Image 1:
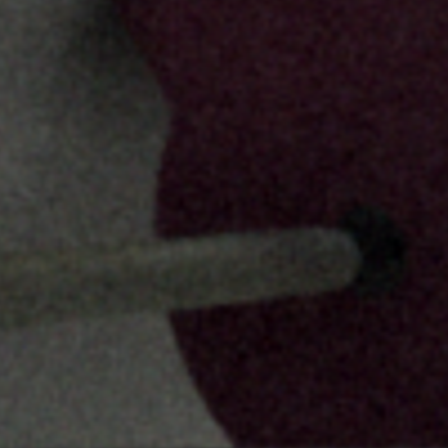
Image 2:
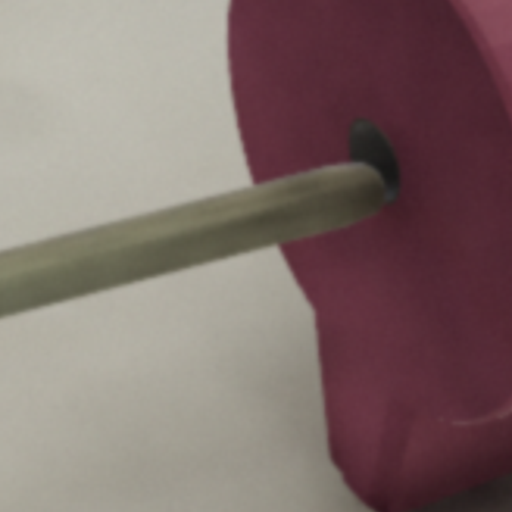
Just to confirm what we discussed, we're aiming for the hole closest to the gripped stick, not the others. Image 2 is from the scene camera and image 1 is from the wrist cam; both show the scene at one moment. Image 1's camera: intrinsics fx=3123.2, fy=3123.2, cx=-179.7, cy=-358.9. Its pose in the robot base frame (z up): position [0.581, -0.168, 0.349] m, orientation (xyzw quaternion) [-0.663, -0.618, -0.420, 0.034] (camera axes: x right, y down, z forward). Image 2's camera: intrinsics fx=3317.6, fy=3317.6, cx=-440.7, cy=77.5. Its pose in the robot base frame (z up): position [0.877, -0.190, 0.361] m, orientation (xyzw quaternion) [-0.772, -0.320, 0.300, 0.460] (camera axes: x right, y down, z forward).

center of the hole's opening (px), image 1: (368, 251)
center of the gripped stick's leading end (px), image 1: (342, 257)
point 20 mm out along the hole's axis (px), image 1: (192, 281)
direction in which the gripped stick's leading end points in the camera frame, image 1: [0.67, 0.09, 0.74]
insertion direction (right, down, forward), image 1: [0.72, 0.03, 0.69]
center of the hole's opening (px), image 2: (374, 161)
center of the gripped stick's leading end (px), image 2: (376, 186)
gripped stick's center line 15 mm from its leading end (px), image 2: (189, 234)
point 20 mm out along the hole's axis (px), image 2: (136, 243)
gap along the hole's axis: 1 mm
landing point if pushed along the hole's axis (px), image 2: (385, 182)
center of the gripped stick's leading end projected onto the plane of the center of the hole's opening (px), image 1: (349, 256)
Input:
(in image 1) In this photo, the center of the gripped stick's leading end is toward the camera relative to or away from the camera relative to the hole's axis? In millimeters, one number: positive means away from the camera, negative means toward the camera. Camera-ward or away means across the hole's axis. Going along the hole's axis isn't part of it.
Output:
+2
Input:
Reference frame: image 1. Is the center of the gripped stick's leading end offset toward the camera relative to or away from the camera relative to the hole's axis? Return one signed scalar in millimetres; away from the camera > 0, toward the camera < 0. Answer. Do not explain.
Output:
+2
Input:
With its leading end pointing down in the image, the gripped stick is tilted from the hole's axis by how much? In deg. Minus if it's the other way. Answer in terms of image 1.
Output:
+2
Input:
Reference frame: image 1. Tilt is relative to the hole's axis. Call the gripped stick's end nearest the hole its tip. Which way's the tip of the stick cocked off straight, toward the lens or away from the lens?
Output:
Away
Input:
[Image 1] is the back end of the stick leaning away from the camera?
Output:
no
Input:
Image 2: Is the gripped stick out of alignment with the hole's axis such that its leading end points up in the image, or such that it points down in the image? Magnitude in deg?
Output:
4° down
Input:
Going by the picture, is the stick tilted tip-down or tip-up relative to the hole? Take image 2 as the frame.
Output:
tip-down
